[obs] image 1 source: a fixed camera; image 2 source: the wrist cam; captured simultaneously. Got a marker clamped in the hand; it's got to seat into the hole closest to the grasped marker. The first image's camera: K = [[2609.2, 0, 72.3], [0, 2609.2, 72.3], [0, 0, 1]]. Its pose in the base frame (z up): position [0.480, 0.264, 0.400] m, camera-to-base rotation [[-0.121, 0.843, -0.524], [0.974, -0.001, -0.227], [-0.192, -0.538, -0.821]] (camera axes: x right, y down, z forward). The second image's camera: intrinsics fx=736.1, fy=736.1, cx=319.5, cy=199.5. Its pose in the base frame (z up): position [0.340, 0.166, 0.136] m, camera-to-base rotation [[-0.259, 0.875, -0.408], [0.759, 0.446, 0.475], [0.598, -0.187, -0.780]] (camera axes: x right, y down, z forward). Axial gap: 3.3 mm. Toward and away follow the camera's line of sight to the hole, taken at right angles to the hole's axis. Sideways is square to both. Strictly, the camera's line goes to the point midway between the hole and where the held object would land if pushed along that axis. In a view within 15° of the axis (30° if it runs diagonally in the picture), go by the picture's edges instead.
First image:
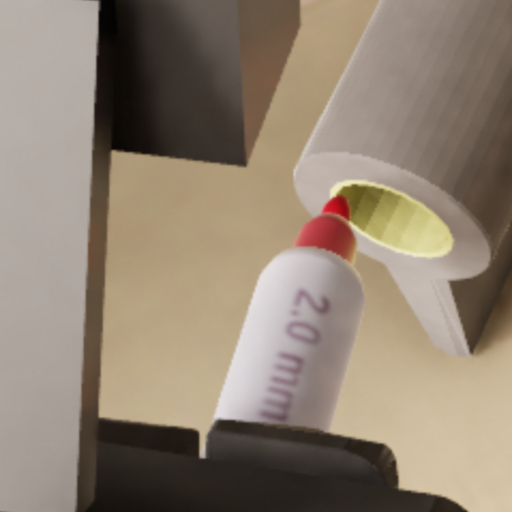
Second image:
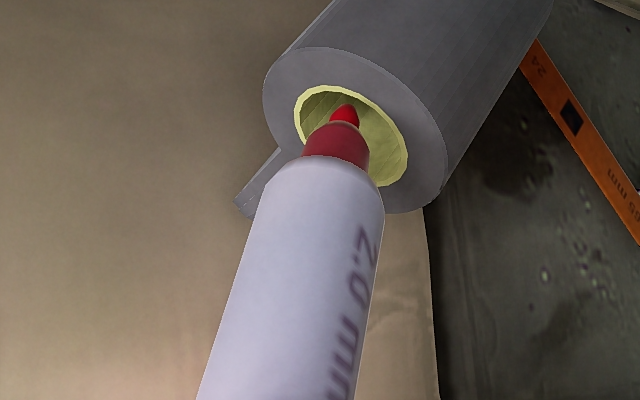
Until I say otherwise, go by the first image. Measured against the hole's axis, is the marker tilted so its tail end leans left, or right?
right
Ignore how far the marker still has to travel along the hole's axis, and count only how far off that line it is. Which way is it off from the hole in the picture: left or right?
Left
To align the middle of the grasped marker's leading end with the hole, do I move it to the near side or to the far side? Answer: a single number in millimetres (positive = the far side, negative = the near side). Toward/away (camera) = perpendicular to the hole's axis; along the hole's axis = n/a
5.9
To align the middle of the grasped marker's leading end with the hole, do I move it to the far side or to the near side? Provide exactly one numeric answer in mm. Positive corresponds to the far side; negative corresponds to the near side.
5.9
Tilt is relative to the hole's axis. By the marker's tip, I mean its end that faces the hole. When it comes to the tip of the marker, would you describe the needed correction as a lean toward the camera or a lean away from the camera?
Toward
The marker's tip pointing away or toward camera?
away
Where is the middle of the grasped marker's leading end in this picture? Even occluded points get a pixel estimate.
[340, 198]
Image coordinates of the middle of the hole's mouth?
[390, 219]
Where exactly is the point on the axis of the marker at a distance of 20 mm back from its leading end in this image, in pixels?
[311, 294]
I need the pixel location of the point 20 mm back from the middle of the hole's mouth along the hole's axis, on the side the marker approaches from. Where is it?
[338, 327]
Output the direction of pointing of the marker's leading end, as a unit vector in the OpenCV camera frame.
[0.28, -0.67, 0.69]
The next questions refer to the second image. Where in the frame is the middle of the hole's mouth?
[349, 138]
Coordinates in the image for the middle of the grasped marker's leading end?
[347, 108]
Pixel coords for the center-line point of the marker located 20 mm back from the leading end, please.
[322, 211]
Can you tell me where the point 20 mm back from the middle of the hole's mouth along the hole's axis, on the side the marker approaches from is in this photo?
[282, 225]
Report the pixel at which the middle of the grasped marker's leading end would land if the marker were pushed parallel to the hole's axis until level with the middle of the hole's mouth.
[358, 94]
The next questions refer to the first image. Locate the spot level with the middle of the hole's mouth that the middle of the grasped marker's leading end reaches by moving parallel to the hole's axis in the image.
[349, 181]
